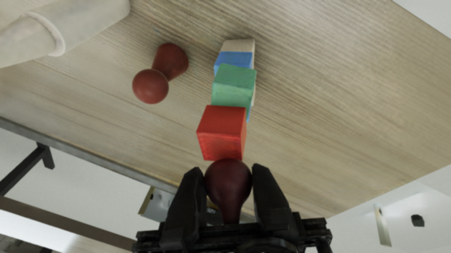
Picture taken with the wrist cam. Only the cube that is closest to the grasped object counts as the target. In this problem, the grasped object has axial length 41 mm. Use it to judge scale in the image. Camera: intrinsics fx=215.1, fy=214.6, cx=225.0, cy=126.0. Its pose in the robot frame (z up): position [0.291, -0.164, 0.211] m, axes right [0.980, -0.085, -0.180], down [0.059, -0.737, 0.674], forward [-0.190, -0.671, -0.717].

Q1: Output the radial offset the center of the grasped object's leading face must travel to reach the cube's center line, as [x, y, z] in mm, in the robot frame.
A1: [-5.1, 14.8, 0.0]
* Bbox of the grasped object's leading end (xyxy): [206, 157, 248, 181]
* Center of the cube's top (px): (219, 149)
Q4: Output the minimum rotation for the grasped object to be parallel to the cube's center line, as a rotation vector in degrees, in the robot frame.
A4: [-2, -13, 0]
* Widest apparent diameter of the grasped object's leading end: 42 px
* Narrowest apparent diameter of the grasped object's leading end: 24 px
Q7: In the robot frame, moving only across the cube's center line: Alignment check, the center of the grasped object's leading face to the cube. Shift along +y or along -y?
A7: +y
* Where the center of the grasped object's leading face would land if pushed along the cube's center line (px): (228, 163)
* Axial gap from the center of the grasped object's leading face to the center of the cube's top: 6 mm
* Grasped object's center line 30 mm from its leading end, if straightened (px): (218, 210)
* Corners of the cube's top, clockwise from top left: (195, 132), (240, 135), (242, 164), (202, 160)
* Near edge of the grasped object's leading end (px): (230, 157)
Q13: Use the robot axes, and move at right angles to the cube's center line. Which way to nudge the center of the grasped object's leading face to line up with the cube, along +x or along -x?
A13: -x
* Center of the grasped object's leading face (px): (227, 170)
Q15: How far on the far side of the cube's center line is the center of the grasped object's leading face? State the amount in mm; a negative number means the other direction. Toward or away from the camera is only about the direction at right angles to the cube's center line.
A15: 13
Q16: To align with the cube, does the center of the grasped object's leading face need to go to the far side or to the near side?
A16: Near side
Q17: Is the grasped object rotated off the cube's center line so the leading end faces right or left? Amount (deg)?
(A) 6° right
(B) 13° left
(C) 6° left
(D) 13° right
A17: B
